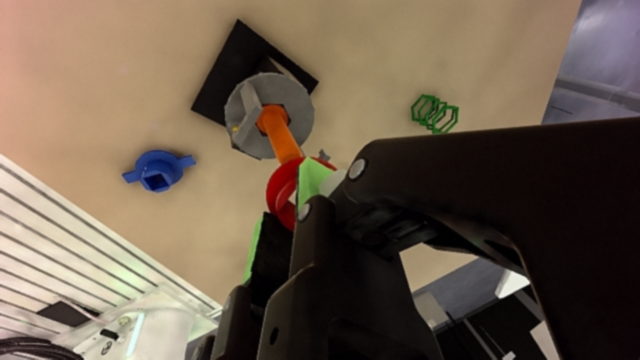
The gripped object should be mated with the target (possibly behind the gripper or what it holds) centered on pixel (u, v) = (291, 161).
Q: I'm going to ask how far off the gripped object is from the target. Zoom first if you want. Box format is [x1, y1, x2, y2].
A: [230, 130, 370, 270]
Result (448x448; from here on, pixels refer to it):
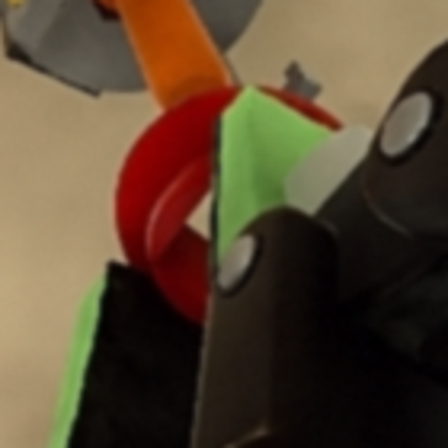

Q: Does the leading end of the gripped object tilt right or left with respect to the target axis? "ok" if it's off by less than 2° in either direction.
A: right

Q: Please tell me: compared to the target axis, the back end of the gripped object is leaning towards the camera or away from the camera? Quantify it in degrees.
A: 28° towards

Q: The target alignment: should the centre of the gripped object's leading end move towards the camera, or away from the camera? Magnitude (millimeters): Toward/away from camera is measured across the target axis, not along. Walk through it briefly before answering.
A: Leading end at [251, 214], target at [198, 101]
Gap along the axis ≈ 26.6 mm
Pushed straight on, it lands at [207, 121]
Its miss has a component of 21.8 px away from the camera
Scale that way ≈ 4.74 px/mm
Offset = 21.8 / 4.74 = 4.6 mm
Answer: 4.6 mm towards

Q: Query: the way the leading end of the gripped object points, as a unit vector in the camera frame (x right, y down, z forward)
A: [0.15, -0.30, 0.94]

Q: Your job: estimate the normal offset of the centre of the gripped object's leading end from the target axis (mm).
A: 4.6
